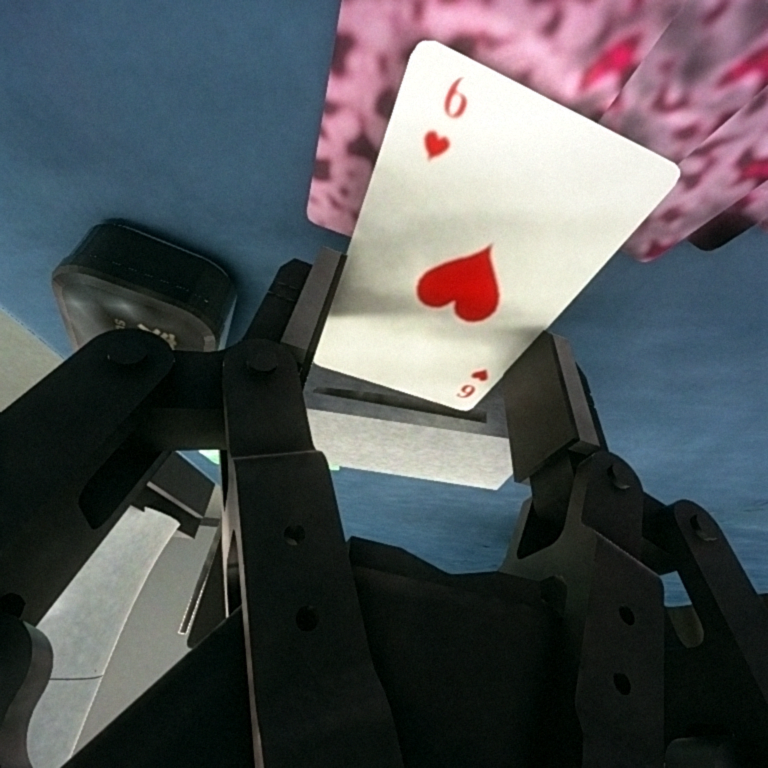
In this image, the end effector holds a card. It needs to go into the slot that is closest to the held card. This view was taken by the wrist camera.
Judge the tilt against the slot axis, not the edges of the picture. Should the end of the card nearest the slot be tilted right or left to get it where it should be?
right
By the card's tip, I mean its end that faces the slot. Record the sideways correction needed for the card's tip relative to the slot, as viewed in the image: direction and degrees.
Right, 15°
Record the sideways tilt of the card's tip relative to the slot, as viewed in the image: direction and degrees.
Left, 15°
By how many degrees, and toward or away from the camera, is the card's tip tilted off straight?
10 degrees, toward the camera.
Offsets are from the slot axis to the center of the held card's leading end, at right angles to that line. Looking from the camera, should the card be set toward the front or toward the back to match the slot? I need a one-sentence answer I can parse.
It should be set toward the front.
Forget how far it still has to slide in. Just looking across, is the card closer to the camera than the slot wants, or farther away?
farther away
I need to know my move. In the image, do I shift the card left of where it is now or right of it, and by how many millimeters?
Right of it, 3.2 mm
